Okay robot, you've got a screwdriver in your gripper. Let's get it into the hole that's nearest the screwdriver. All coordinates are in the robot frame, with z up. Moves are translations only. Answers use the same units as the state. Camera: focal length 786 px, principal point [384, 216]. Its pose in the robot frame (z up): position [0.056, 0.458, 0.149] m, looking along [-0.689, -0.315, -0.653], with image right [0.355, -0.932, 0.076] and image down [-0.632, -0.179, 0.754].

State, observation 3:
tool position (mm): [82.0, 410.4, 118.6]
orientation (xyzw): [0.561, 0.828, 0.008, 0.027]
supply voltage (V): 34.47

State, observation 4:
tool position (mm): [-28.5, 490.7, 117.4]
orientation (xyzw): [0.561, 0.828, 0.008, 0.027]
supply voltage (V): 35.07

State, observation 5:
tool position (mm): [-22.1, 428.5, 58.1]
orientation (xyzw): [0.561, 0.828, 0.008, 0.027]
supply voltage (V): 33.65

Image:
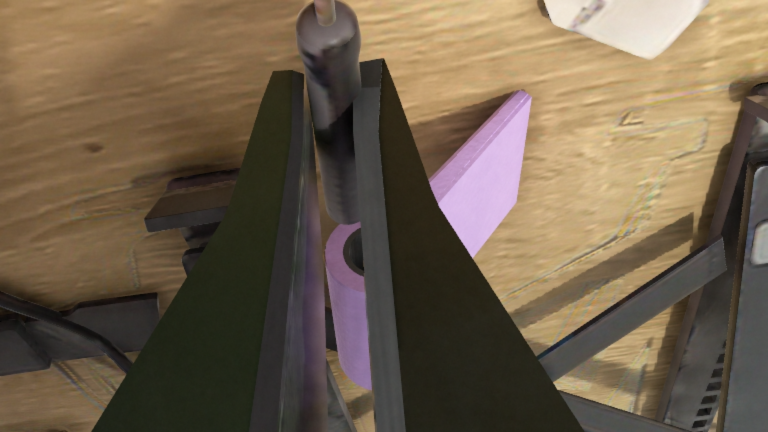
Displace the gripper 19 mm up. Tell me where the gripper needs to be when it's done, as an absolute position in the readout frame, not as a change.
[-22.1, 428.5, 77.1]
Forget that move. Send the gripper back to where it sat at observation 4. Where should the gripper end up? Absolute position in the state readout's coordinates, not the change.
[-28.5, 490.7, 117.4]
